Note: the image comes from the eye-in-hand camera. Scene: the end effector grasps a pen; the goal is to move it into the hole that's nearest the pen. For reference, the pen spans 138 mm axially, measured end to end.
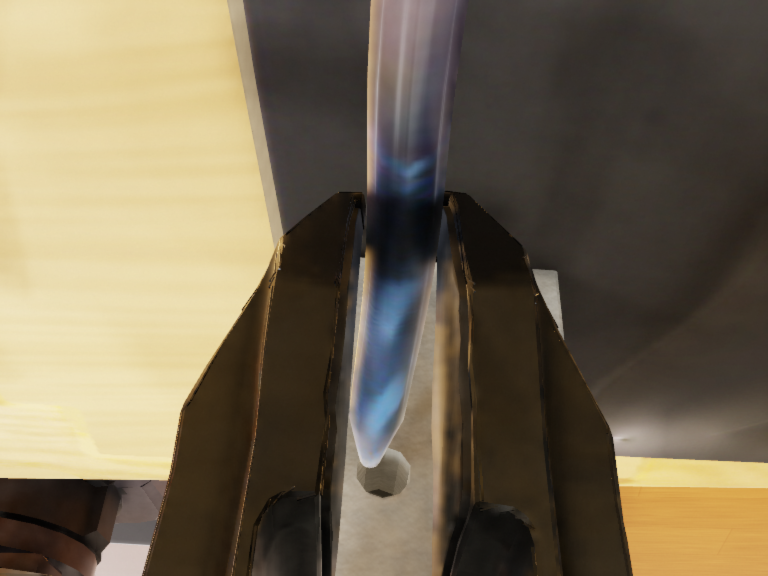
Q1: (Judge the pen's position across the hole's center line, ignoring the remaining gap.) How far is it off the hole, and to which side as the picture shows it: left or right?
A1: 3 mm to the left

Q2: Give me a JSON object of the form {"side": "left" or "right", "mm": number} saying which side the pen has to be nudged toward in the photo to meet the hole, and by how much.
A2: {"side": "right", "mm": 3}

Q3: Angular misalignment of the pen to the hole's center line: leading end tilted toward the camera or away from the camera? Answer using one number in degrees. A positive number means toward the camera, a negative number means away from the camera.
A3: 0

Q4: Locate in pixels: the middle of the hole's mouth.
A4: [383, 471]

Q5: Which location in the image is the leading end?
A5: [370, 458]

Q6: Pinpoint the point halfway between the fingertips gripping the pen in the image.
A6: [400, 201]

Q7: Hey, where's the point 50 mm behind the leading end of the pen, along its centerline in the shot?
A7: [384, 312]

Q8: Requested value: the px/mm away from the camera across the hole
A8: 4.7

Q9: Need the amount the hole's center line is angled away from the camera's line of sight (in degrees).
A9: 25 deg

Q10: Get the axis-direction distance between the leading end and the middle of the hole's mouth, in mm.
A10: 4 mm

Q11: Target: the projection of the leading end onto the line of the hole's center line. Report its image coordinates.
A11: [385, 462]
